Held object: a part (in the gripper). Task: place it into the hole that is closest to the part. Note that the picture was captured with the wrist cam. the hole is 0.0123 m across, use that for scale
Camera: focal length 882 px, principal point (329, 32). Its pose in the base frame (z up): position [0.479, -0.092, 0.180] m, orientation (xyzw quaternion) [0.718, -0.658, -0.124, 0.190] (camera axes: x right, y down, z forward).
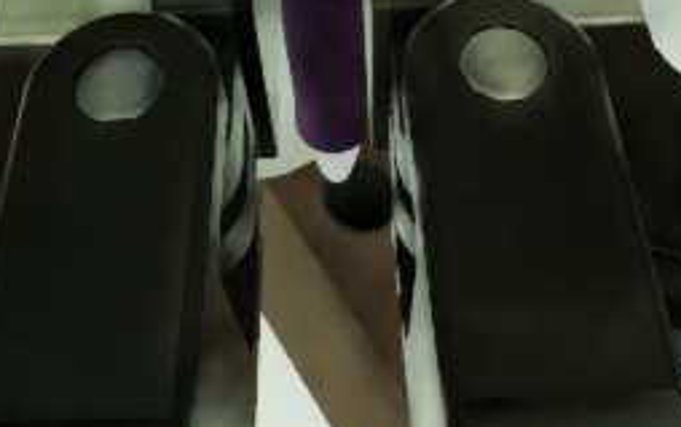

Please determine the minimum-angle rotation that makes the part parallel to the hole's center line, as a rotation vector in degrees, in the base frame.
[4, 1, -8]
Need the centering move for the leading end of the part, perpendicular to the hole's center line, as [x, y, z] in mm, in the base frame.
[-1.3, -4.6, 2.7]
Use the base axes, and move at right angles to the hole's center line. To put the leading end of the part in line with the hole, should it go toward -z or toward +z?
+z
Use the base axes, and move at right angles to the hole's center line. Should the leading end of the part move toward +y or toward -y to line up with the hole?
-y
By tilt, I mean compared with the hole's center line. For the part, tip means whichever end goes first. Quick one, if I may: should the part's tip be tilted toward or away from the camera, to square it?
Toward
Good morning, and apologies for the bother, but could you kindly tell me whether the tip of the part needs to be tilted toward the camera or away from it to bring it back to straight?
Toward
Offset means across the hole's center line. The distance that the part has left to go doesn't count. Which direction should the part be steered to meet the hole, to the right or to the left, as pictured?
It should be steered to the right.
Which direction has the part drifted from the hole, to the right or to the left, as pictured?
It has drifted to the left.
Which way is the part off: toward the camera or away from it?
Away from the camera, 1.7 mm.
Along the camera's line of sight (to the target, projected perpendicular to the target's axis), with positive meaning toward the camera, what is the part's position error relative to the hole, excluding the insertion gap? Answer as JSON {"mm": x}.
{"mm": -1.7}
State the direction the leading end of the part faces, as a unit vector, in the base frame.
[-0.89, -0.16, -0.43]
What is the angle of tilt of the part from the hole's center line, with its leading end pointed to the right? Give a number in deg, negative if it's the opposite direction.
8.6
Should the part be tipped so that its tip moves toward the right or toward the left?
Its tip should move toward the left.
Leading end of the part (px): (336, 171)
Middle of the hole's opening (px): (362, 197)
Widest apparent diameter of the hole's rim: 74 px
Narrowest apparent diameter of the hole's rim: 65 px
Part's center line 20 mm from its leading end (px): (332, 104)
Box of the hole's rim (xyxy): [325, 164, 398, 231]
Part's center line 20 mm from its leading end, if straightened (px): (354, 102)
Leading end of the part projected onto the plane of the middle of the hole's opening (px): (334, 179)
